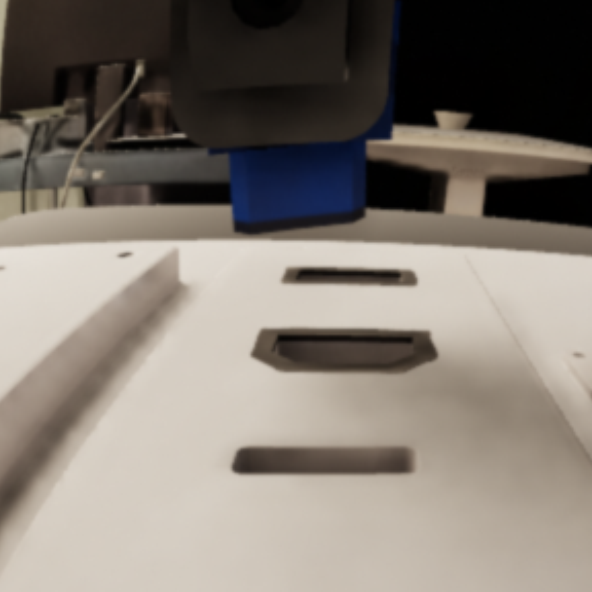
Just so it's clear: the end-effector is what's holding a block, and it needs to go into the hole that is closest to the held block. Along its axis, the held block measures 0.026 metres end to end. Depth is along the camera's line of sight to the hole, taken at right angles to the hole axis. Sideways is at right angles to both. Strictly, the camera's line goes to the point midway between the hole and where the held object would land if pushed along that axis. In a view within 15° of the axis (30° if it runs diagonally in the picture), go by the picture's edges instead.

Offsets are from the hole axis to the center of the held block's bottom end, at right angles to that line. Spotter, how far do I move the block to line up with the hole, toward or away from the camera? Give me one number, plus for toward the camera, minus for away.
+3.3 mm
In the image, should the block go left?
No
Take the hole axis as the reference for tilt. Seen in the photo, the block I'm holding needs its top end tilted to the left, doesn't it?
No
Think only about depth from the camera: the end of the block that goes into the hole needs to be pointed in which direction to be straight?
Toward the camera
